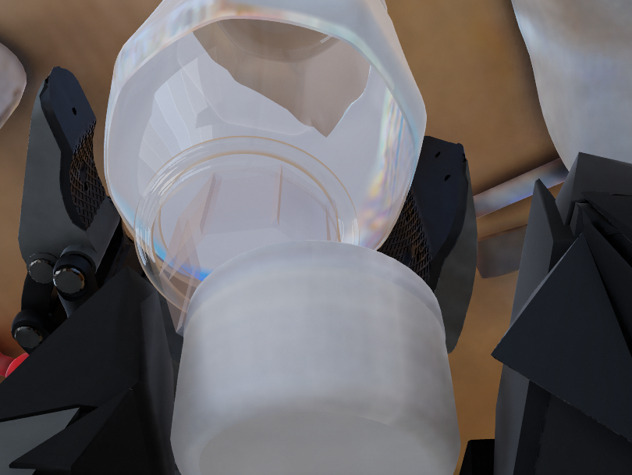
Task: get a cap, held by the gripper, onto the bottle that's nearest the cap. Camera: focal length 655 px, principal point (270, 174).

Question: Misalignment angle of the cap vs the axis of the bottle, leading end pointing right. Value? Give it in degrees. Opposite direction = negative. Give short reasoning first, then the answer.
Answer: Leading end at (312, 325)
10 mm back along its center line: (313, 402)
If it were straight, that would be at (313, 389)
The difference has a component of 1.3 px right
At about 9.43 px/mm, that's 1.3 / 9.43 = 0.1 mm
Its tail end leans asin(0.1 / 10) = 1° that way, so its leading end points left
=> -1
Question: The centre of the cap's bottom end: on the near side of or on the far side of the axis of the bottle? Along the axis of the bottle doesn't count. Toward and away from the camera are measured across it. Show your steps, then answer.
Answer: Leading end at (312, 325), bottle at (254, 296)
Gap along the axis ≈ 5.7 mm
Pushed straight on, it lands at (312, 295)
Its miss has a component of 4.8 px to the near side
Scale that way ≈ 6.26 px/mm
Offset = 4.8 / 6.26 = 0.8 mm
=> near side
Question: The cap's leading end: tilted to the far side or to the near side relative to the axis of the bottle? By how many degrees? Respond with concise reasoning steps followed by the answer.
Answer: If it were straight, the cap would be seen about 41° from end-on
It's seen about 53° from end-on
Its tail end leans 53 - 41 = 12° to the far side, so its leading end points to the near side
=> near side, 12°
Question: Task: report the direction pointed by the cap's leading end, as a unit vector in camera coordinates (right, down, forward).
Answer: [0.04, -0.65, 0.76]
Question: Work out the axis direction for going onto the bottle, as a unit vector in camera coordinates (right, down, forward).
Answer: [0.05, -0.47, 0.88]
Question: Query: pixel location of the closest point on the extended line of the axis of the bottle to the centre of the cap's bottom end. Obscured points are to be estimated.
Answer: (251, 327)
